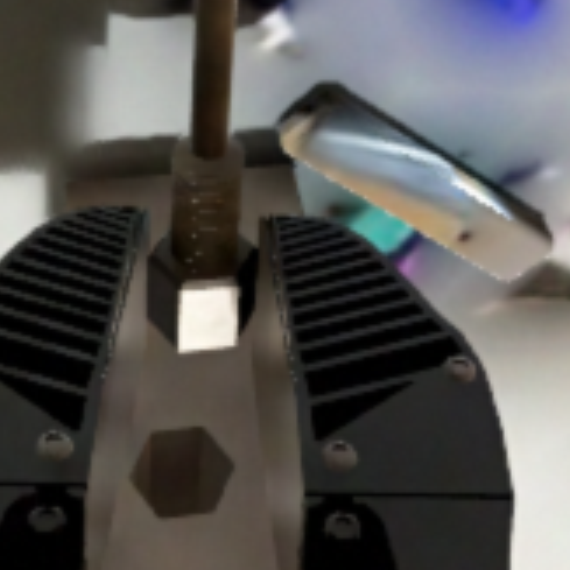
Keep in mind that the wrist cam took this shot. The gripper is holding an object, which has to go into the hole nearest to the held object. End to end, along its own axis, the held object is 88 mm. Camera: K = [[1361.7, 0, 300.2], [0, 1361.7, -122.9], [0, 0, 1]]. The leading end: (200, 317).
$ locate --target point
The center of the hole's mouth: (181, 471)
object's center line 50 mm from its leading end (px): (214, 30)
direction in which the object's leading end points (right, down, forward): [-0.07, 0.90, 0.44]
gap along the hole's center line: 3.46 cm
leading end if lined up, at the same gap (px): (188, 336)
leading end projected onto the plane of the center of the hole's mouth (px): (192, 452)
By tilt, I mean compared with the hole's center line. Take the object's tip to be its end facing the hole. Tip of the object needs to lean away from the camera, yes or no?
Yes
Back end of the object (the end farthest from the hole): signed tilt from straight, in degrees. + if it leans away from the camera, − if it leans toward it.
9°
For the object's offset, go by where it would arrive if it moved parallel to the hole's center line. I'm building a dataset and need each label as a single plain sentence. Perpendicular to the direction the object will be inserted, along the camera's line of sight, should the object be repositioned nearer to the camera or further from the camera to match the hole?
It should be repositioned nearer to the camera.
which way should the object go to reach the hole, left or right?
left
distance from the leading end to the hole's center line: 0.36 cm
